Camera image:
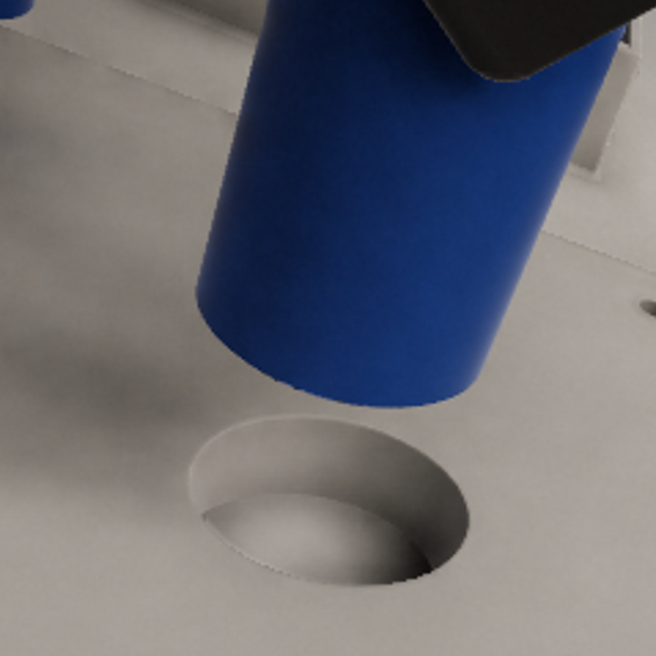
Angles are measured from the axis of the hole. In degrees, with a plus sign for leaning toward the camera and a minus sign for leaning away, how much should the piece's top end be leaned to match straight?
-3.5°
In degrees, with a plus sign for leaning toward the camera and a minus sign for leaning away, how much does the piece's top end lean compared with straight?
+3.5°
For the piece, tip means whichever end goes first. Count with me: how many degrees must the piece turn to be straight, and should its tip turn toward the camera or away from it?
3.5 degrees, toward the camera.
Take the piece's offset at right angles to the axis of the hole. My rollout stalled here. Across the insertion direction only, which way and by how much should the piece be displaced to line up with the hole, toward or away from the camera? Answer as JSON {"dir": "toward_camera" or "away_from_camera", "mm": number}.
{"dir": "away_from_camera", "mm": 1.7}
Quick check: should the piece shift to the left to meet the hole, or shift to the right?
It should shift to the right.
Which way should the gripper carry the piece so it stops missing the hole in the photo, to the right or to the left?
It should carry it to the right.
